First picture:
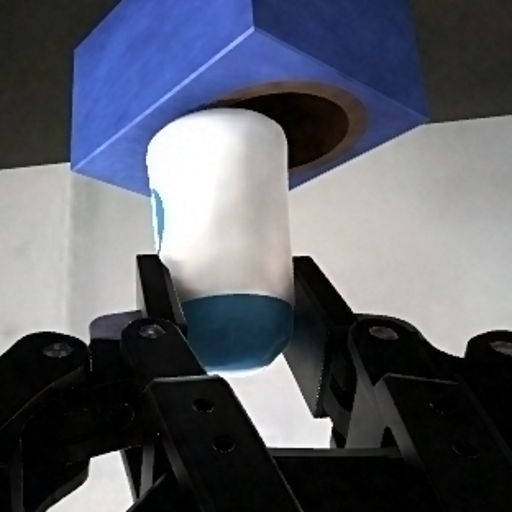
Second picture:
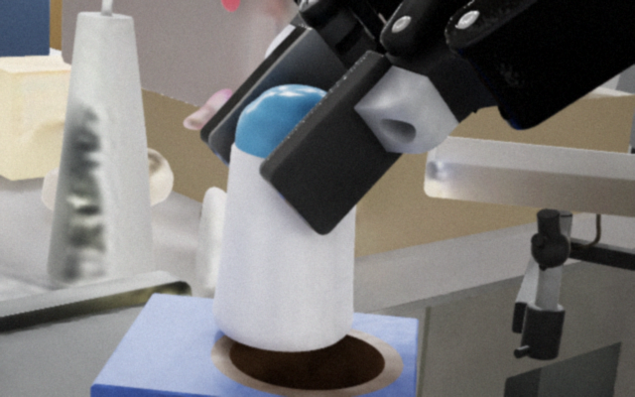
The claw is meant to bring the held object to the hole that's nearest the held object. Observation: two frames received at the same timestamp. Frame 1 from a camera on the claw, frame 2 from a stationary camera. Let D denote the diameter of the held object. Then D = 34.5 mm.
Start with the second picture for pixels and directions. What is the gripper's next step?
Shift the held object 6.5 mm right and 12.8 mm toward the camera. Then guide it straight in.
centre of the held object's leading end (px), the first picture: (214, 141)
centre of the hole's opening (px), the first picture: (271, 136)
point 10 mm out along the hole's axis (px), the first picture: (274, 171)
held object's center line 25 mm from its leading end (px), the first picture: (221, 231)
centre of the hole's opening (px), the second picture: (307, 356)
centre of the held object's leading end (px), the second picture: (282, 326)
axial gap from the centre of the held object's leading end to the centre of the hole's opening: 2.0 mm
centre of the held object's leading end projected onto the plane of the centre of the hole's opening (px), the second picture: (281, 334)
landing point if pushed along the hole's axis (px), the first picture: (214, 135)

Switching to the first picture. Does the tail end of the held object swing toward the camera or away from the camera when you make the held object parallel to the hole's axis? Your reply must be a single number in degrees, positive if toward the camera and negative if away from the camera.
0.5
